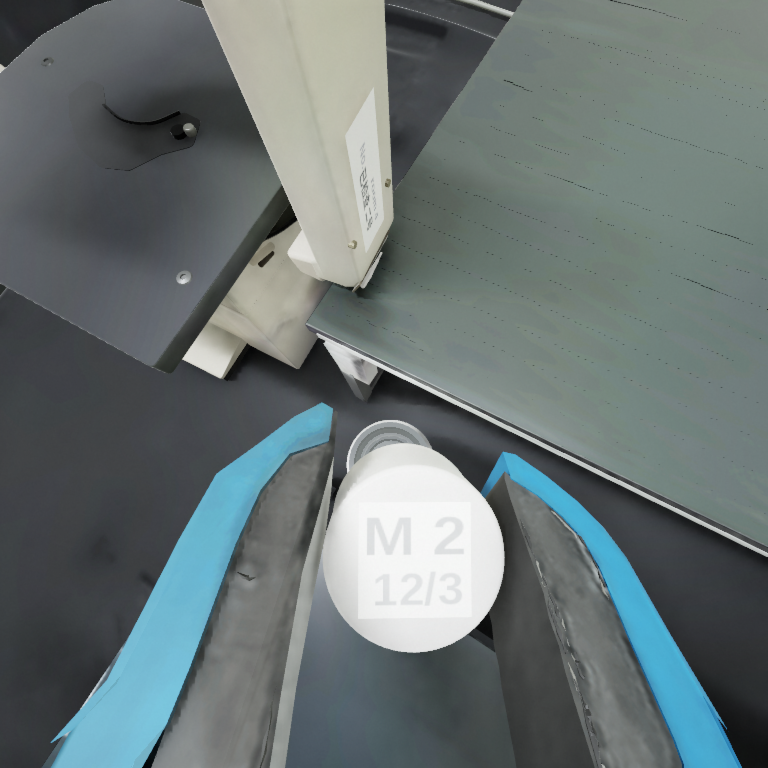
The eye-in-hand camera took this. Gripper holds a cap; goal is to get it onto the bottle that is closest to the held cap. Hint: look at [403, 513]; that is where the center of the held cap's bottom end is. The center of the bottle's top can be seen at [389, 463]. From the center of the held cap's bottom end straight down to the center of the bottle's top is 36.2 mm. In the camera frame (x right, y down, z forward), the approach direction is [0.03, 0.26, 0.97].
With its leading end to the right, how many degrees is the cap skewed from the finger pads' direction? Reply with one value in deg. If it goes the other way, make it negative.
1
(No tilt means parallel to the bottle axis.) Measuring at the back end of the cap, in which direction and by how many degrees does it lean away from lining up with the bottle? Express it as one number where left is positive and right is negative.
-3°
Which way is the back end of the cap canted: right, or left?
It's canted right.
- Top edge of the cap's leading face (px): [403, 443]
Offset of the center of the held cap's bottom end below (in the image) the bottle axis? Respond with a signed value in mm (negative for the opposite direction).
15
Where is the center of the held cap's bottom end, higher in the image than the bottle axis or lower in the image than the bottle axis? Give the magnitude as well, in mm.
15 mm lower
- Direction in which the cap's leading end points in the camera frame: [-0.03, 0.05, 1.00]
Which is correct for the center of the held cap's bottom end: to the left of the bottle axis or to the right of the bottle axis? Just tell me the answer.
Right
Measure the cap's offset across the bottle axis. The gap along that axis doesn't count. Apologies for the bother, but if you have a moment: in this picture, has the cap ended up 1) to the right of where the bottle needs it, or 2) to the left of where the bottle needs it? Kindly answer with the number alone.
1
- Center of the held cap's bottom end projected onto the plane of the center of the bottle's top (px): [401, 500]
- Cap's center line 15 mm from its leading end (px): [409, 534]
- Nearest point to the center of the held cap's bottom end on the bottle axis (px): [388, 461]
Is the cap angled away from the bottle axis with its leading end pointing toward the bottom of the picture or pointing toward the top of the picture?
Up
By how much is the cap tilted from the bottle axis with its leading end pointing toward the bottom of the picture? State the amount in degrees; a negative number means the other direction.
-12
